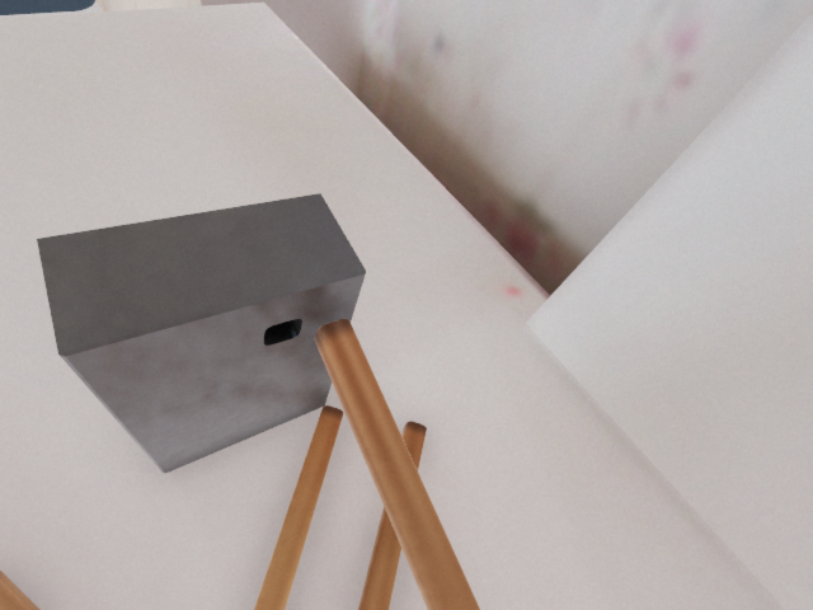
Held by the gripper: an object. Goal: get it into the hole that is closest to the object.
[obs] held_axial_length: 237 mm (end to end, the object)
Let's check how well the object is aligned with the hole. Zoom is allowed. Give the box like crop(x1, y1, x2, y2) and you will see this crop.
crop(240, 260, 420, 440)
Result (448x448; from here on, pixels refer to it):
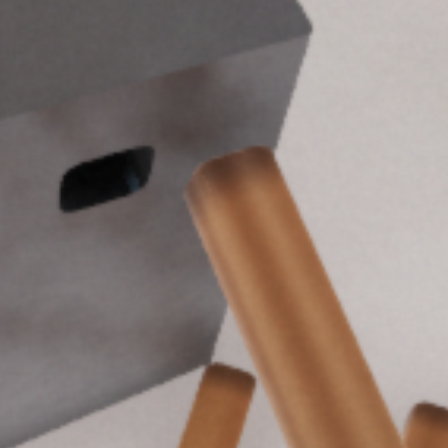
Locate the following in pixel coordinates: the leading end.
(224, 165)
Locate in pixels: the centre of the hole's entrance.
(106, 179)
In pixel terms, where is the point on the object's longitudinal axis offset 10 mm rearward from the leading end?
(268, 268)
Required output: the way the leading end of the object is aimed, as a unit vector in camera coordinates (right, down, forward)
[-0.43, -0.86, 0.26]
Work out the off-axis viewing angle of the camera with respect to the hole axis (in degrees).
62.9
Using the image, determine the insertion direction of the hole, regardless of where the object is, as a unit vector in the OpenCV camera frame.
[-0.48, -0.79, 0.38]
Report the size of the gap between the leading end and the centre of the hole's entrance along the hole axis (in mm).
3.4
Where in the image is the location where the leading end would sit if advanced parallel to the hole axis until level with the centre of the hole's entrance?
(208, 135)
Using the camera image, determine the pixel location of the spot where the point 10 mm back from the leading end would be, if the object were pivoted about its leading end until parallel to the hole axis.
(272, 261)
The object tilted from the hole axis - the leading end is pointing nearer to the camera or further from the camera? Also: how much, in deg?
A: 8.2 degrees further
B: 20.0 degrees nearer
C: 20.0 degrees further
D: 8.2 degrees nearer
D
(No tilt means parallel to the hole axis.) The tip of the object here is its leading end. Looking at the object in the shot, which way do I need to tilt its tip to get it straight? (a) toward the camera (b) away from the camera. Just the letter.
b
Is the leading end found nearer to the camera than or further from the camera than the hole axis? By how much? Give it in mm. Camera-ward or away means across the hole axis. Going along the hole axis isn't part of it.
0.5 mm further
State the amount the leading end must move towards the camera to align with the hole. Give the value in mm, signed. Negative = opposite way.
+0.5
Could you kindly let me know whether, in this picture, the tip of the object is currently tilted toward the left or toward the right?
The tip is tilted toward the right.
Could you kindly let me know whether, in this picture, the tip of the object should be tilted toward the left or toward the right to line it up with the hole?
The tip should be tilted toward the left.
